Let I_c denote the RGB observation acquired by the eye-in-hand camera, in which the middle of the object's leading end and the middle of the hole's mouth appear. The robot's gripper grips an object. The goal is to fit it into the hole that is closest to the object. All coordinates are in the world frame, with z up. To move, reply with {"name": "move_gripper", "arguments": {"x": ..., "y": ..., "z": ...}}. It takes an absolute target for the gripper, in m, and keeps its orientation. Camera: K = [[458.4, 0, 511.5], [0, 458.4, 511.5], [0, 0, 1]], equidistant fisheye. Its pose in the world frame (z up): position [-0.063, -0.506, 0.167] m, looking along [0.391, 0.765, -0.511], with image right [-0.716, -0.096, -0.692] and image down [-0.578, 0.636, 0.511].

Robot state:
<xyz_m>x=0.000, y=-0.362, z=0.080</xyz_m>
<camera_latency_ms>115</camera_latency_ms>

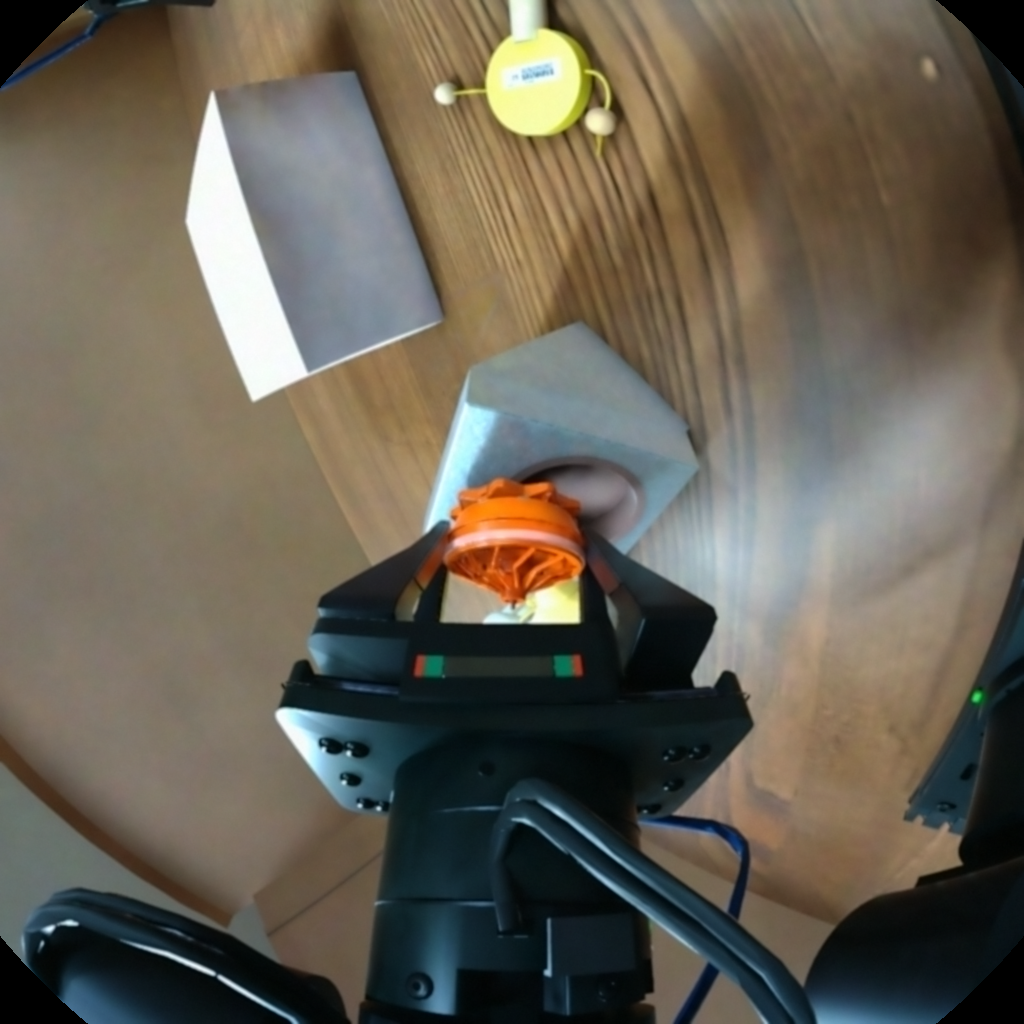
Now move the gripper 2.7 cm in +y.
{"name": "move_gripper", "arguments": {"x": 0.000, "y": -0.335, "z": 0.080}}
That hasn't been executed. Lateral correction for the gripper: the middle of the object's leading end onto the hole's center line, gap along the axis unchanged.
{"name": "move_gripper", "arguments": {"x": -0.017, "y": -0.354, "z": 0.063}}
